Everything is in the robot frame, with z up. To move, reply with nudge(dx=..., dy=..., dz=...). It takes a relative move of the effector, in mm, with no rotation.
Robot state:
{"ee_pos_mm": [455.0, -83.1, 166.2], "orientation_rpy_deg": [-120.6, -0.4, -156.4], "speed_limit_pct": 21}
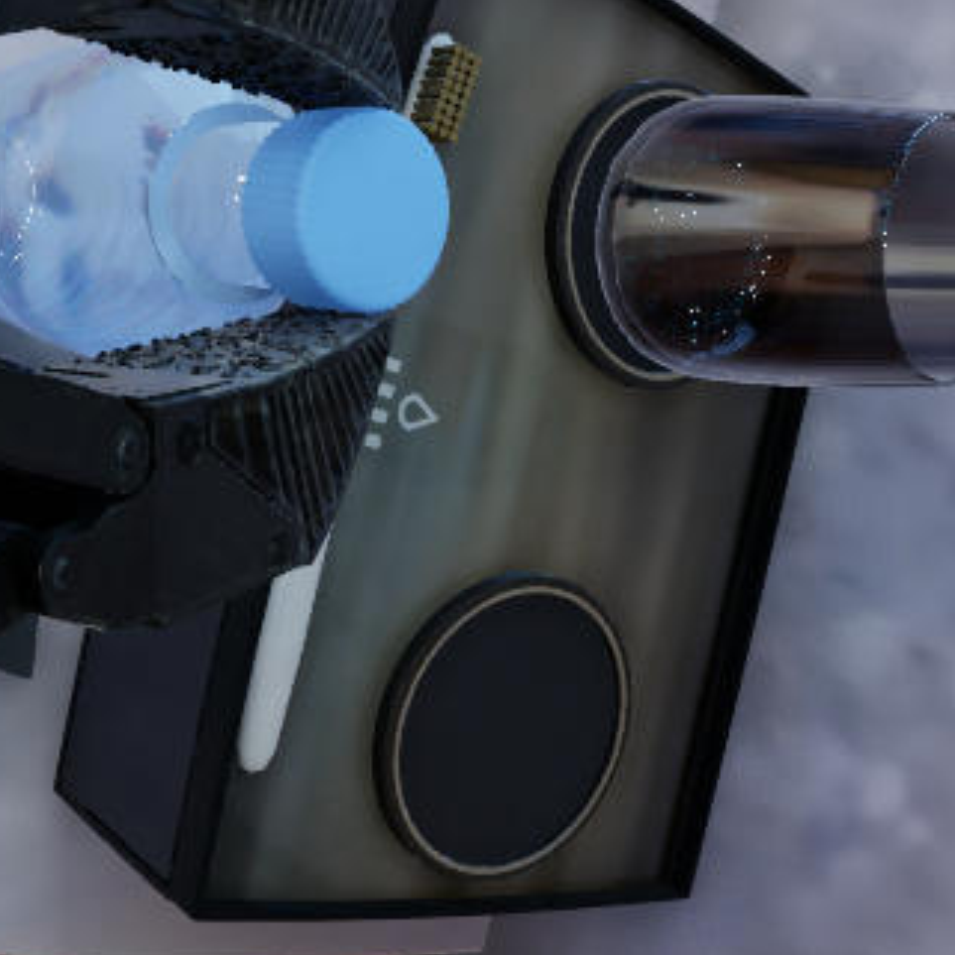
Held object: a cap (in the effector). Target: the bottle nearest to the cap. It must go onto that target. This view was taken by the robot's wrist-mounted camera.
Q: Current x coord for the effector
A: 455.0 mm
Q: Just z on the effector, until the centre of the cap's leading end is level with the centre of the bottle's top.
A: nudge(dx=0.0, dy=0.0, dz=-3.6)
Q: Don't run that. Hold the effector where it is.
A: nudge(dx=0.0, dy=0.0, dz=0.0)
